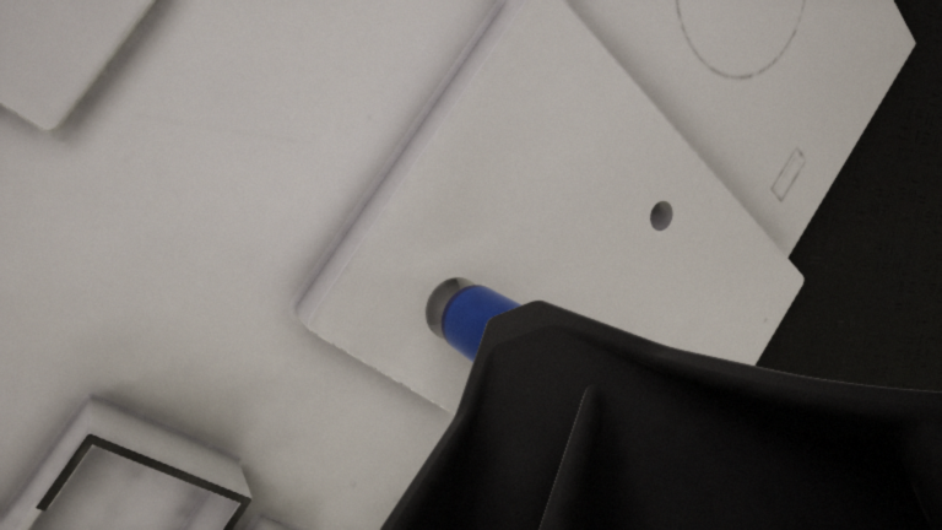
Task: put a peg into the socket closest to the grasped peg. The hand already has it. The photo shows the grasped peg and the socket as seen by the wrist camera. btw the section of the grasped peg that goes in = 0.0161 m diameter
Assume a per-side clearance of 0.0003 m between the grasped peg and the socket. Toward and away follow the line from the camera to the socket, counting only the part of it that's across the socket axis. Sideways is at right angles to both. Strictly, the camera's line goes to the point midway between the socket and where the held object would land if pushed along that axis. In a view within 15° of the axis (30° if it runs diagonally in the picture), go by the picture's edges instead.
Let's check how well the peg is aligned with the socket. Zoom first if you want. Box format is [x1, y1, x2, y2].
[350, 200, 550, 400]
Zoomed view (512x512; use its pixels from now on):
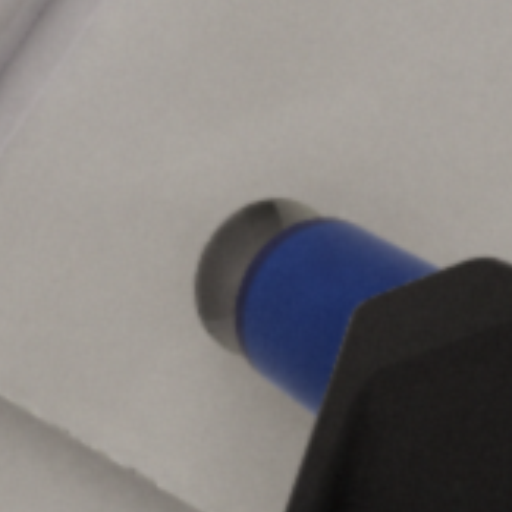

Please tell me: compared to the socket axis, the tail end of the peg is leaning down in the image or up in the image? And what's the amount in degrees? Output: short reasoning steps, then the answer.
Leading end at (313, 302)
10 mm back along its center line: (368, 337)
If it were straight, that would be at (368, 334)
The difference has a component of 2.5 px down in the image
At about 11.88 px/mm, that's 2.5 / 11.88 = 0.2 mm
Its tail end leans asin(0.2 / 10) = 1° that way, so its leading end points up in the image
Answer: 1° down

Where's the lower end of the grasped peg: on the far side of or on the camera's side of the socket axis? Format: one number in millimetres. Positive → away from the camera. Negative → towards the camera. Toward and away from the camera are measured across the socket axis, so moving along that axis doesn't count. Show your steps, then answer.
Leading end at (313, 302), socket at (270, 279)
Gap along the axis ≈ 21.8 mm
Pushed straight in, it lands at (210, 244)
Its miss has a component of 69.6 px towards the camera
Scale that way ≈ 8.52 px/mm
Offset = 69.6 / 8.52 = 8.2 mm
Answer: -8.2

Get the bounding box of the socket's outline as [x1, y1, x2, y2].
[196, 200, 341, 356]

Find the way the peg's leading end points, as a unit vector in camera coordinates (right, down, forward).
[-0.47, -0.22, 0.86]

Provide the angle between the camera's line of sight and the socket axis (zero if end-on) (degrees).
31
